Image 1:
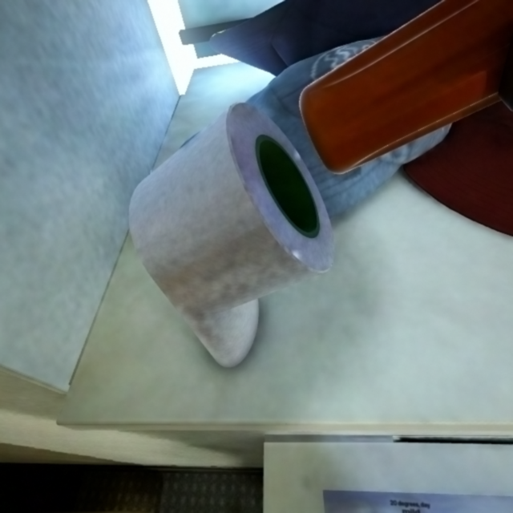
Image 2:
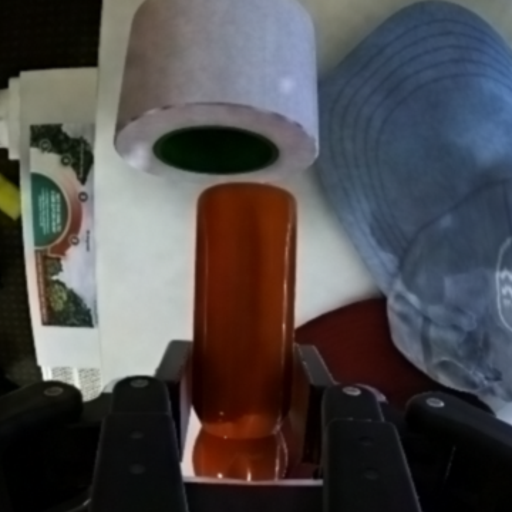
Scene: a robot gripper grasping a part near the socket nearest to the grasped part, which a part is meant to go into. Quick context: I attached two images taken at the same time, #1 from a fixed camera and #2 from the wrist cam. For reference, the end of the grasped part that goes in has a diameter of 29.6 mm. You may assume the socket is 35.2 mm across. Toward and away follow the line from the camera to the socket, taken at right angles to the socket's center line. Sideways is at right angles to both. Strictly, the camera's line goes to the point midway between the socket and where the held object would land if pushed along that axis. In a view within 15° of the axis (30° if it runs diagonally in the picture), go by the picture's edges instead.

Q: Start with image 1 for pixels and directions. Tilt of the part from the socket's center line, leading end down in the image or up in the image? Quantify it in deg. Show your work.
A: Leading end at (314, 137)
50 mm back along its center line: (491, 41)
If it were straight, that would be at (491, 22)
The difference has a component of 15.9 px down in the image
At about 4.09 px/mm, that's 15.9 / 4.09 = 3.9 mm
Its tail end leans asin(3.9 / 50) = 4° that way, so its leading end points up in the image
So: Up, 4 degrees
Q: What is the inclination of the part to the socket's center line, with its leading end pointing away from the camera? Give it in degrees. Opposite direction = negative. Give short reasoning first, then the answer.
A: Leading end at (314, 137)
50 mm back along its center line: (491, 41)
If it were straight, that would be at (491, 22)
The difference has a component of 5.4 px farther from the camera
At about 1.48 px/mm, that's 5.4 / 1.48 = 3.6 mm
Its tail end leans asin(3.6 / 50) = 4° that way, so its leading end points closer to the camera
So: -4
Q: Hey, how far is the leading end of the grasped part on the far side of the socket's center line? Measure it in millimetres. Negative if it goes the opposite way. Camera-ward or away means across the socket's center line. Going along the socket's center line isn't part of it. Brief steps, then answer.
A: Image 1: leading end at (314, 137), socket at (290, 186)
Image 2: leading end at (247, 190), socket at (215, 153)
Let g be the gap along the axis, d the offset away from image 1's camera, and s the offset downward in image 1
s ≈ -9.6 mm
In image 1 it looks 14.3 mm out along the axis: 0.95 g + 0.32 d + 0.01 s = 14.3
In image 2 it looks 9.8 mm across the axis (right is positive): 0.81 d - 0.58 s = 9.8
Solving: g = 13.4 mm, d = 5.2 mm
So: 5.2
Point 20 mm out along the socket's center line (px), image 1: (344, 154)
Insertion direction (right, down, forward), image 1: [-0.78, 0.37, 0.50]
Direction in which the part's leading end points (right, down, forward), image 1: [-0.84, 0.34, 0.42]
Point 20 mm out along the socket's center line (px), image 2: (212, 213)
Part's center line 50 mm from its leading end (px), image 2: (242, 359)
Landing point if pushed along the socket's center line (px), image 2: (248, 148)
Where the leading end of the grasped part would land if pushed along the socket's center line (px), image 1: (281, 159)
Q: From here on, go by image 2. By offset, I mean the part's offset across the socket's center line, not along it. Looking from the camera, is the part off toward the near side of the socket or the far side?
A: Near side
